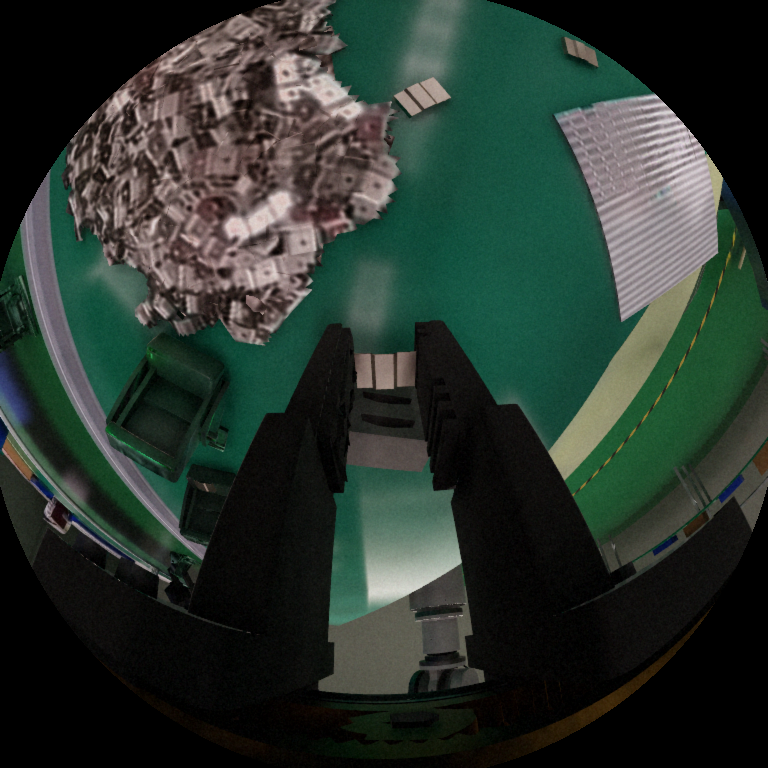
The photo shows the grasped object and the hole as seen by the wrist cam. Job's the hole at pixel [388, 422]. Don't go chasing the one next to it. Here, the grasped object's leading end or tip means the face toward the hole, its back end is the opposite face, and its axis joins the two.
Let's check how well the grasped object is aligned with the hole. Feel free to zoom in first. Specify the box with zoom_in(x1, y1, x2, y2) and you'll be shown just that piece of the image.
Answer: zoom_in(290, 320, 440, 470)
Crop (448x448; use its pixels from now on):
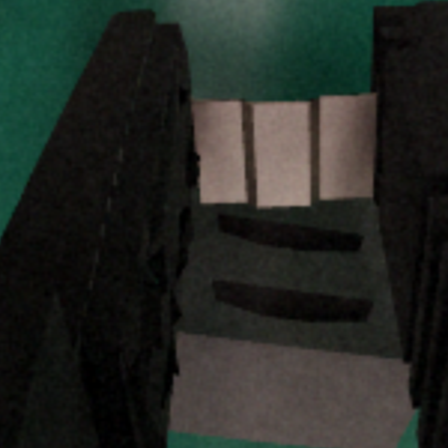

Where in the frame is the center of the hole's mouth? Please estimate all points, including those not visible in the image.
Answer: (294, 305)

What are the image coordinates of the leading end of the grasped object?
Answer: (291, 196)

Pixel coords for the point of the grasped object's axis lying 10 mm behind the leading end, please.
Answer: (289, 97)

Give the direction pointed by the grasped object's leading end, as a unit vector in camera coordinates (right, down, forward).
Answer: [0.03, 0.83, 0.55]

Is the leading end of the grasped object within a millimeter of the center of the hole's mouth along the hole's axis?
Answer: no

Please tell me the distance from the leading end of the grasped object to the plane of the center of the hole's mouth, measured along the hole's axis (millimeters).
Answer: 19 mm

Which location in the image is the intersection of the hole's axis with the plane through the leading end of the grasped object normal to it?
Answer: (337, 164)

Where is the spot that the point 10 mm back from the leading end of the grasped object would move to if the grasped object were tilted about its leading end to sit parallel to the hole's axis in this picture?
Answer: (317, 102)

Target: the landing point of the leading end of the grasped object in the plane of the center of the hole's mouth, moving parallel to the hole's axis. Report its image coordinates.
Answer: (252, 340)

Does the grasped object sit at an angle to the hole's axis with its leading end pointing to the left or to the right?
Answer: right

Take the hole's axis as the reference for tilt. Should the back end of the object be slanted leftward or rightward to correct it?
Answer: It should be slanted rightward.

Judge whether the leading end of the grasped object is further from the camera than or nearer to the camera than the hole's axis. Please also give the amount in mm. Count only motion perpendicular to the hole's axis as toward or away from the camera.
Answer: nearer, 7 mm
